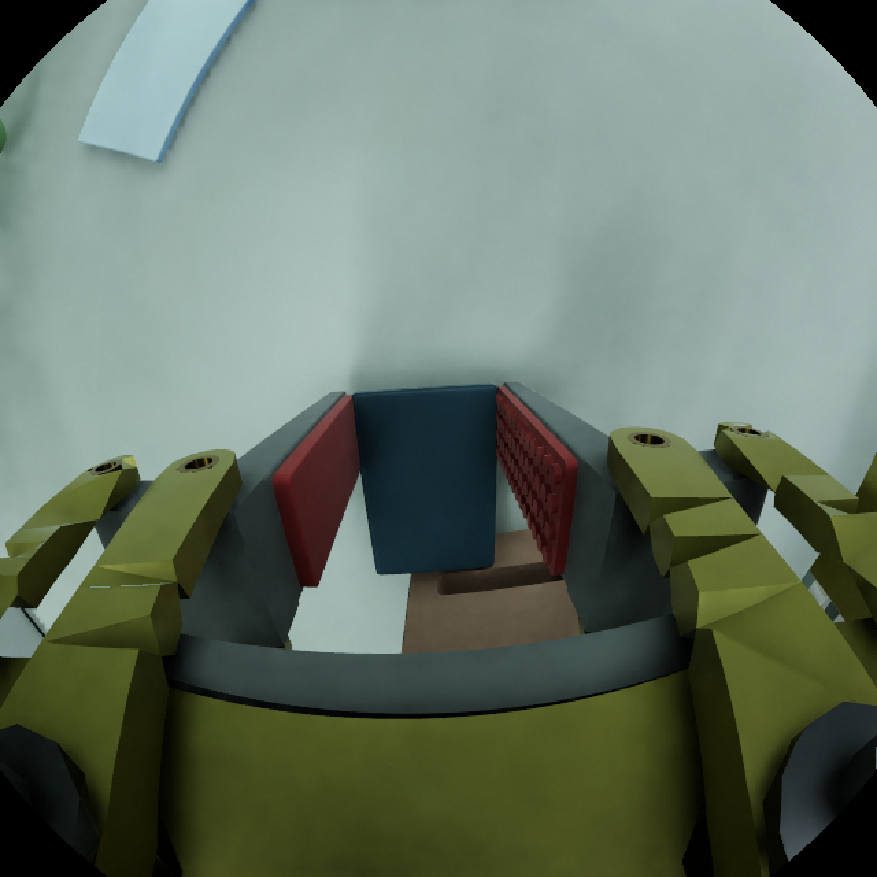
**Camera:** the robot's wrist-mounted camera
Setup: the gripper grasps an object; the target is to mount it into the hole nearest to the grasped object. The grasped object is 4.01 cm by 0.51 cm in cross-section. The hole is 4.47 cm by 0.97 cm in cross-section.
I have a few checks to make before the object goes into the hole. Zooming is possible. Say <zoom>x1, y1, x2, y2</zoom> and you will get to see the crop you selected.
<zoom>210, 240, 660, 690</zoom>
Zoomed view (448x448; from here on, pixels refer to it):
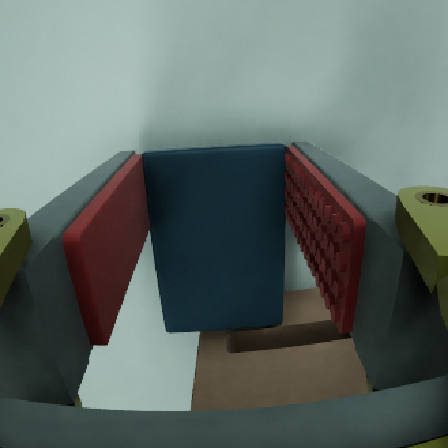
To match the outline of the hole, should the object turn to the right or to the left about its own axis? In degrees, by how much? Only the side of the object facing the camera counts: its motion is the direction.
left, 7 deg
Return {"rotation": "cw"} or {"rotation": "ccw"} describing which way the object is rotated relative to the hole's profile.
{"rotation": "ccw"}
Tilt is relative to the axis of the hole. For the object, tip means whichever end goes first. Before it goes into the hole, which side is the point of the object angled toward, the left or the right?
It's angled toward the left.
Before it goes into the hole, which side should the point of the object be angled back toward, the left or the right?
It should be angled back toward the right.
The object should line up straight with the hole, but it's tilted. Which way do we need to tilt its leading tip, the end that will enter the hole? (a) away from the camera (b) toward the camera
a
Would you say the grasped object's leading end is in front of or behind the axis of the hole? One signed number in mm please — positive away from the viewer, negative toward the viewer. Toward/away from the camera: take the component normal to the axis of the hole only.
+7
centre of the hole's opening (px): (292, 335)
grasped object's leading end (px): (224, 327)
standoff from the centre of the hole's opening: 3 mm
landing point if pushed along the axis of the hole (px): (225, 333)
